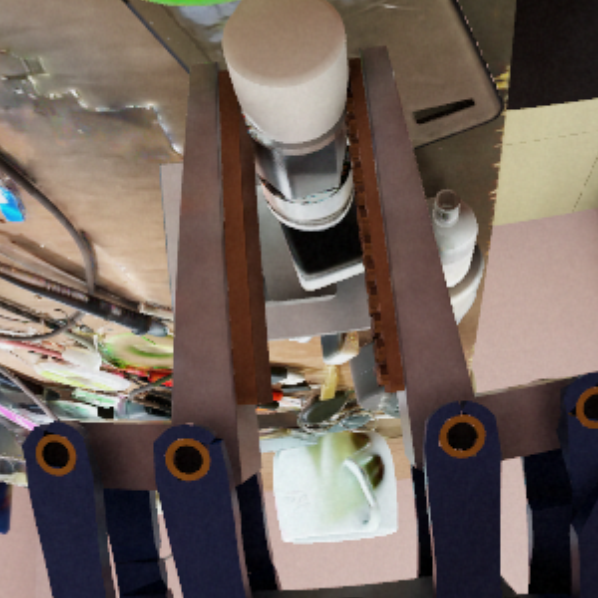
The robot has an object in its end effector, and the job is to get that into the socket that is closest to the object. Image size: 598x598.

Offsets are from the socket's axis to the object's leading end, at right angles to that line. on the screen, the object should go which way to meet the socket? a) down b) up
a

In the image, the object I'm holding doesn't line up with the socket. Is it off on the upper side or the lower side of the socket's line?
upper

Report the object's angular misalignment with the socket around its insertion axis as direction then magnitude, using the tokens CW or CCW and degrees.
CCW 12.7

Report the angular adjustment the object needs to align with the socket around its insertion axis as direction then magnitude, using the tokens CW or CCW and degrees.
CW 12.7

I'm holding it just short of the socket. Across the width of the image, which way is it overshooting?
To the right.

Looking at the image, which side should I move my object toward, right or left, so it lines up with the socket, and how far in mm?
Left, 9.3 mm

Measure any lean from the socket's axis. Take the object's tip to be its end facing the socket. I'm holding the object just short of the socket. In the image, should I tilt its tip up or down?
Up

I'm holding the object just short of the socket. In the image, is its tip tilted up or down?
Down

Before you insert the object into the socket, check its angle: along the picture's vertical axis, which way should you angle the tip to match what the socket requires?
Up

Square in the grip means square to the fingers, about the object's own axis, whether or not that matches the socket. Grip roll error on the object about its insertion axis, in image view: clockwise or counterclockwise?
counterclockwise

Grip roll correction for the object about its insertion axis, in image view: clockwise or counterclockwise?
clockwise

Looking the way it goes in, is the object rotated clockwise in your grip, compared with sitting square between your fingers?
No
